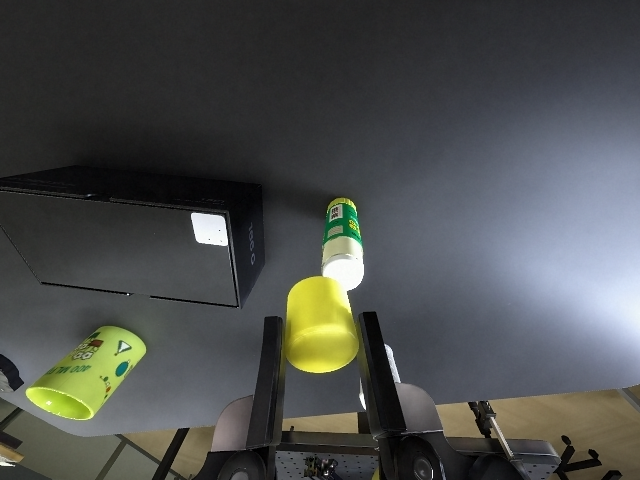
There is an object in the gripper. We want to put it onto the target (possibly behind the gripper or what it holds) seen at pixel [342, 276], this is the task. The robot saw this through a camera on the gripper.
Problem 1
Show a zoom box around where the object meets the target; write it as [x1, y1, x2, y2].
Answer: [240, 190, 420, 370]
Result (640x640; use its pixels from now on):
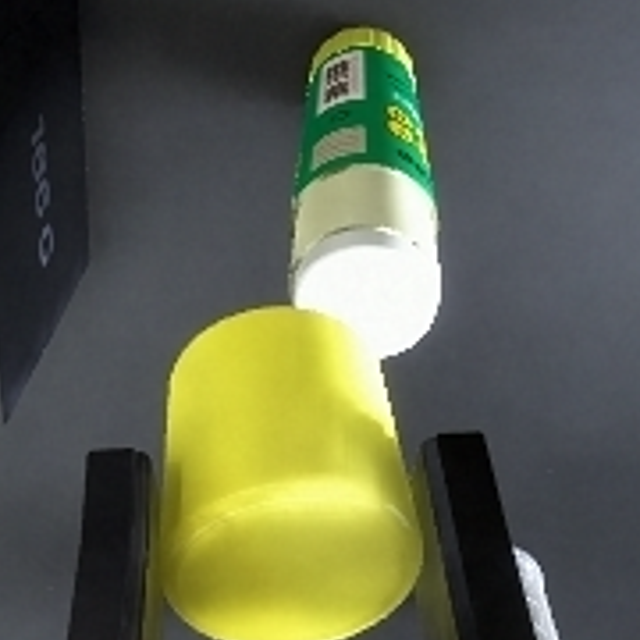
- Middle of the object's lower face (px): (276, 389)
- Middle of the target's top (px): (364, 306)
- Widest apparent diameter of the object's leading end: 212 px
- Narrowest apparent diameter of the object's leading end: 156 px
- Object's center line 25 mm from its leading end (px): (290, 544)
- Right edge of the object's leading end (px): (380, 385)
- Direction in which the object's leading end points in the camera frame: [-0.07, -0.49, 0.87]
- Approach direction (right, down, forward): [0.08, -0.48, 0.87]
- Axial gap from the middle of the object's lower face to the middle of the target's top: 23.8 mm
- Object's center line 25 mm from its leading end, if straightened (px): (256, 543)
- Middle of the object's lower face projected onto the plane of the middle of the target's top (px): (288, 290)

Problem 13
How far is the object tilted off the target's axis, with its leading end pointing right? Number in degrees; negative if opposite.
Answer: -9

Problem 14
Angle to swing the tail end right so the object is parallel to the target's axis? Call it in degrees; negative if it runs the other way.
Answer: -9
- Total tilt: 9°
